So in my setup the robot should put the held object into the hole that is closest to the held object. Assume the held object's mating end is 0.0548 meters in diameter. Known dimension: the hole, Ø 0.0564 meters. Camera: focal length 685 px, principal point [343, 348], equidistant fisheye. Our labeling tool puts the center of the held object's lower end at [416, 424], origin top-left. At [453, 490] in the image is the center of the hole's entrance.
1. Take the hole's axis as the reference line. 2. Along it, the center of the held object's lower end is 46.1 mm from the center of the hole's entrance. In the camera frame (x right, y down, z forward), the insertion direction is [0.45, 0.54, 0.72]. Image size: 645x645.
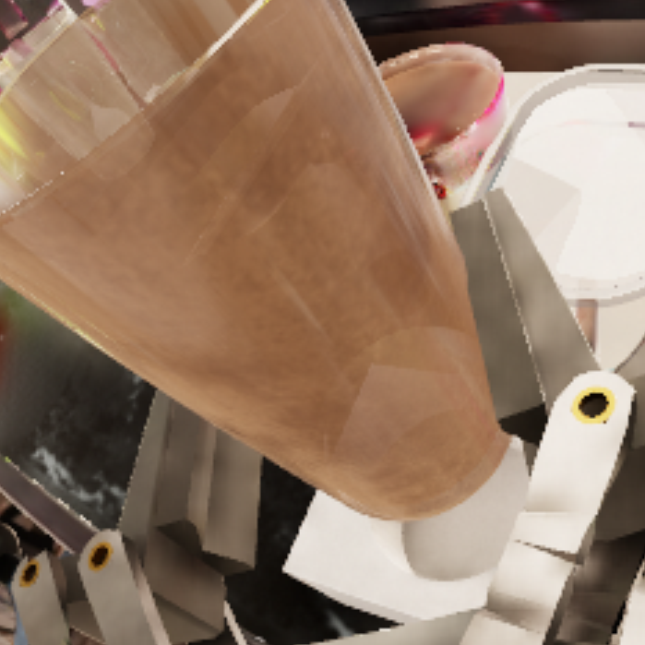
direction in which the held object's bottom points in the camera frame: [0.46, 0.53, 0.72]
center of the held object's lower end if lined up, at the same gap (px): [394, 421]
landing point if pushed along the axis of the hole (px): [473, 494]
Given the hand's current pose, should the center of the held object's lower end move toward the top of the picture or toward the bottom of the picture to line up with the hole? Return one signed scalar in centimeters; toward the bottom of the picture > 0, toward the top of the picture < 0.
-0.3
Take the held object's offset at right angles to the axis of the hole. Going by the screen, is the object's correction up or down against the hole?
The correction is up on the screen.
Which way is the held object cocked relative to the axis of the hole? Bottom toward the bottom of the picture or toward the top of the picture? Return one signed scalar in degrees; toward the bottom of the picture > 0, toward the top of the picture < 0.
0
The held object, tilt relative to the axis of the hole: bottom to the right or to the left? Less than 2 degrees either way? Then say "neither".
neither
